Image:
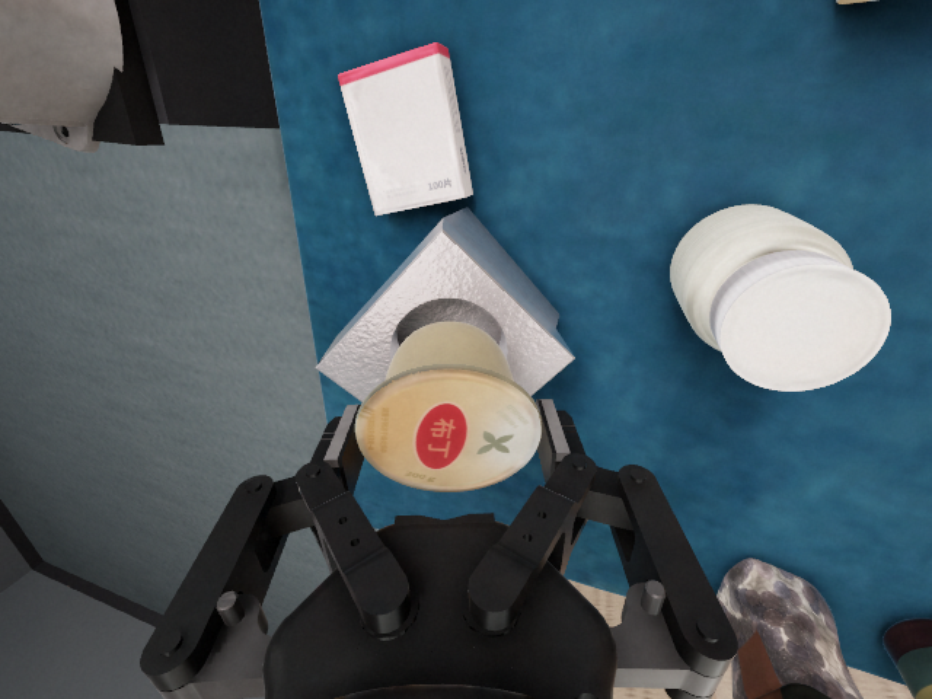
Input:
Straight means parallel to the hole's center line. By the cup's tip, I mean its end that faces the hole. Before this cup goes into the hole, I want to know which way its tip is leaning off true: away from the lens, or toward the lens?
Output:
Toward the lens
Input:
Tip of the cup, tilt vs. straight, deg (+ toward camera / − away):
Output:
14°
